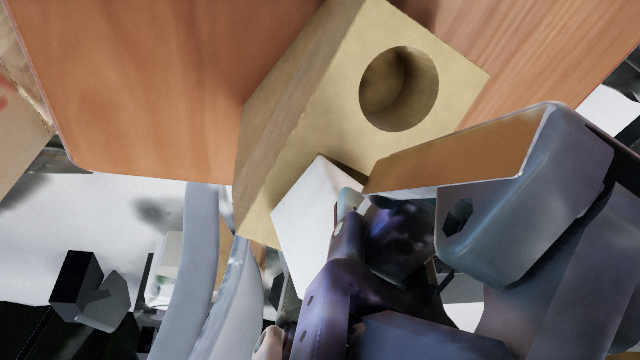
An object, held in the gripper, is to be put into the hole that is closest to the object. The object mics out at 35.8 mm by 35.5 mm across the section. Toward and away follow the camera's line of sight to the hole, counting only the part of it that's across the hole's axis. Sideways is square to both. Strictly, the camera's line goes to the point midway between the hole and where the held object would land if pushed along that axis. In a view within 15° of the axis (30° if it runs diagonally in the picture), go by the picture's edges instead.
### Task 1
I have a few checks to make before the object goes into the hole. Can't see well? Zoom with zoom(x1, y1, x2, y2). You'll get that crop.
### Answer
zoom(190, 70, 440, 320)
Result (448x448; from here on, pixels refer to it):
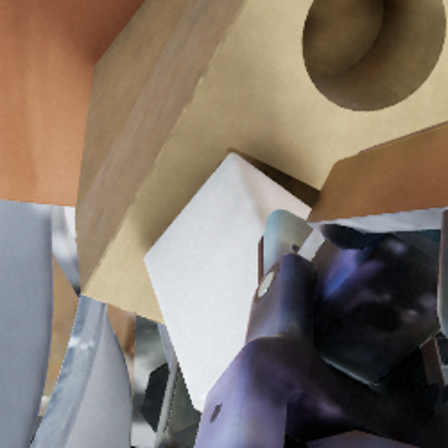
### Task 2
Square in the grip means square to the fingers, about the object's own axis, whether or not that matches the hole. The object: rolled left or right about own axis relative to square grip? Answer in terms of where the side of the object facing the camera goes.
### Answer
right
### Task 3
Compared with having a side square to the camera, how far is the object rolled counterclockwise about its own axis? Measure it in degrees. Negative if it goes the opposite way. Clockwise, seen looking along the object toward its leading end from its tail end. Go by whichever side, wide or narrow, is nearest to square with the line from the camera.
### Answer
31.0
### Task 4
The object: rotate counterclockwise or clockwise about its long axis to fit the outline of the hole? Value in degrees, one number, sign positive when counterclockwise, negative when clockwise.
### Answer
9.2
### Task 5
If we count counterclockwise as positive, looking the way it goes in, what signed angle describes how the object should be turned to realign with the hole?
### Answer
9.2°
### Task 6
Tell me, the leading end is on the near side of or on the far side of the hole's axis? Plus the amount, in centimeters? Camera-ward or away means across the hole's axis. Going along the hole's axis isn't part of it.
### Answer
0.27 cm to the near side
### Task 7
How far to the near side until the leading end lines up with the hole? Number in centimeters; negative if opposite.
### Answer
-0.27
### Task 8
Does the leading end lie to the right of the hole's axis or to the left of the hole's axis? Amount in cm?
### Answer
0.37 cm left
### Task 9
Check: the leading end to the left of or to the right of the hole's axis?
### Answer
left
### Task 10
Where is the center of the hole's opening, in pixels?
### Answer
(254, 236)
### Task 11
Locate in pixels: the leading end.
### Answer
(240, 241)
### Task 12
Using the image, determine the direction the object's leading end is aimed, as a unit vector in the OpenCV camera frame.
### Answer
[-0.18, -0.42, 0.89]
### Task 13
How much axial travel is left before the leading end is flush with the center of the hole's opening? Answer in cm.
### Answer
0.33 cm
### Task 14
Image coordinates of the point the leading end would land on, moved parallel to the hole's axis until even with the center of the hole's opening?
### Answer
(237, 235)
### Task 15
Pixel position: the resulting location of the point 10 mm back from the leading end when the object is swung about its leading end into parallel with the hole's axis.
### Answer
(250, 259)
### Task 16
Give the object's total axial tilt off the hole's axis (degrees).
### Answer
3.5
